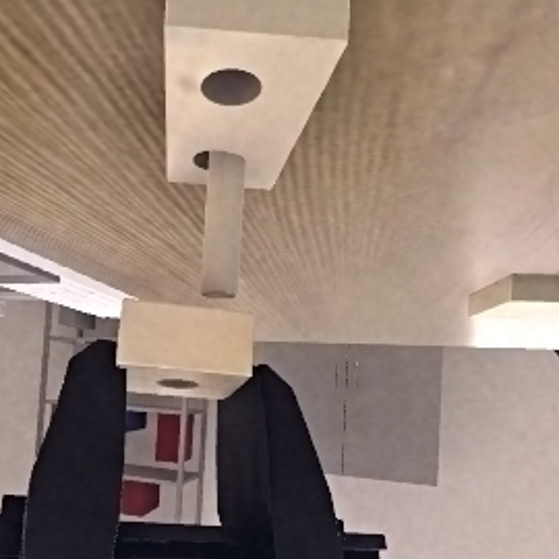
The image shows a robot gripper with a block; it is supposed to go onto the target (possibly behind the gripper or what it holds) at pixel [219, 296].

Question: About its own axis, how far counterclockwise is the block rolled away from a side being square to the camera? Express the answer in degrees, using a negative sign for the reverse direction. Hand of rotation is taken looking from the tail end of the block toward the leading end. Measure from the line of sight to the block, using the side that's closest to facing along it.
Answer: -6
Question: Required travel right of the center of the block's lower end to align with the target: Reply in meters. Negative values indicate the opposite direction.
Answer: 0.0089
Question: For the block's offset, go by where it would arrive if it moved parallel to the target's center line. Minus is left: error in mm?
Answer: -8.9 mm
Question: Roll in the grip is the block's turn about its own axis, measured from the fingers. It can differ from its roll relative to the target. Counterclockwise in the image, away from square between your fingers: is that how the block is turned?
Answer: Yes
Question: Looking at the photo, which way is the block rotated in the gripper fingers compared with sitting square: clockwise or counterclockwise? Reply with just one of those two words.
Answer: counterclockwise
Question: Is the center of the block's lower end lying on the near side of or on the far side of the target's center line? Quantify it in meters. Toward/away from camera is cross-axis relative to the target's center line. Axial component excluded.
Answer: Unclear from this view: somewhere between 0.0040 m to the near side and 0.0080 m to the far side. I'd look again from closer, or from another side.
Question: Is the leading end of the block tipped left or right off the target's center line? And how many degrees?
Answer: 0°
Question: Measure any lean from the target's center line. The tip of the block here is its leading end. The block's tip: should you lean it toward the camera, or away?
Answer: toward
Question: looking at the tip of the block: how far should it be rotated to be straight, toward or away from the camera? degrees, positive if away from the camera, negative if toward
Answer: -12°
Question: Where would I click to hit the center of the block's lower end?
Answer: x=181, y=325
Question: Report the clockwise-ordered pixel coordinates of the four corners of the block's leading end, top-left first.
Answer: x=121, y=296, x=256, y=311, x=227, y=347, x=119, y=336
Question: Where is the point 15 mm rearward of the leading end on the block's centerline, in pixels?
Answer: x=177, y=384
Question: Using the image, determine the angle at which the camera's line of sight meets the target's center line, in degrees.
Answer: 79°
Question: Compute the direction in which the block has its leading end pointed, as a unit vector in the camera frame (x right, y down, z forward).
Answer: [0.06, -0.97, 0.25]
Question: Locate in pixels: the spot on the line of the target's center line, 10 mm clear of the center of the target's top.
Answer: x=216, y=336
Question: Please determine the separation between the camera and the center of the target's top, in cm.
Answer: 12.3 cm
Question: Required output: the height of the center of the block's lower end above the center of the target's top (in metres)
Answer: 0.0076 m
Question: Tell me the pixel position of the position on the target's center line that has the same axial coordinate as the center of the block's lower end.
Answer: x=217, y=326
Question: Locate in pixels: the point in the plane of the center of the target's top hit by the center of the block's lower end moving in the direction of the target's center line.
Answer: x=183, y=295
